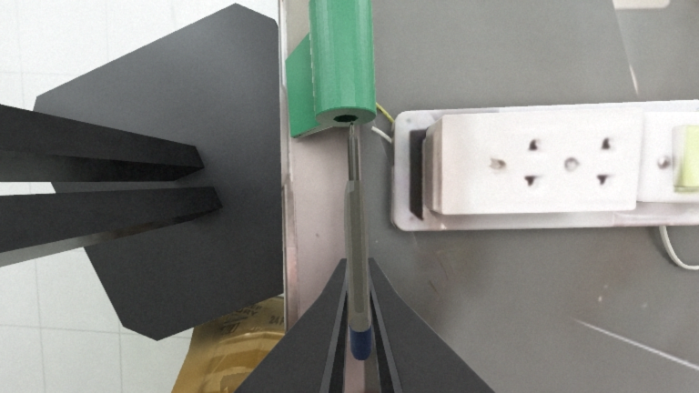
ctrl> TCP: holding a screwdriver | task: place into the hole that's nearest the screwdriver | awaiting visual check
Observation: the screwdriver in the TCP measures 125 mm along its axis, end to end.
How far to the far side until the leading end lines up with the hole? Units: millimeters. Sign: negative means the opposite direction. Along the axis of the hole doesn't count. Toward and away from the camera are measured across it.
3.4
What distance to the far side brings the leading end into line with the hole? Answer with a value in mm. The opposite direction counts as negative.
3.4
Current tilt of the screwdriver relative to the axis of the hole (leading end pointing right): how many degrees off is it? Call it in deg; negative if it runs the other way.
1
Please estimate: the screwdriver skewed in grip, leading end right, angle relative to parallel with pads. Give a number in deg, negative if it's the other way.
0
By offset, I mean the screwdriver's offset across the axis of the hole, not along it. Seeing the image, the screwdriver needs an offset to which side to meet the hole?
The left
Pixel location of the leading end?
[351, 120]
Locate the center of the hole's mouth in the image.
[345, 118]
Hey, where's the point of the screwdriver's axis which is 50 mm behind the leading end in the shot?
[355, 218]
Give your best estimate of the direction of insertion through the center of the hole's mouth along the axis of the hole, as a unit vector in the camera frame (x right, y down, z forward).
[-0.05, -1.00, -0.08]
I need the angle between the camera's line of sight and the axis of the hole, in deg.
73°
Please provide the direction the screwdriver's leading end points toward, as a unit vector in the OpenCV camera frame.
[-0.04, -1.00, -0.08]
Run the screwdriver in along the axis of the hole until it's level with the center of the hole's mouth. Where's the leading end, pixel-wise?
[351, 116]
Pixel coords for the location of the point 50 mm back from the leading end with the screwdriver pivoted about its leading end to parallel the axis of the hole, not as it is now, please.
[356, 218]
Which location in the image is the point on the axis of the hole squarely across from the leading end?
[346, 122]
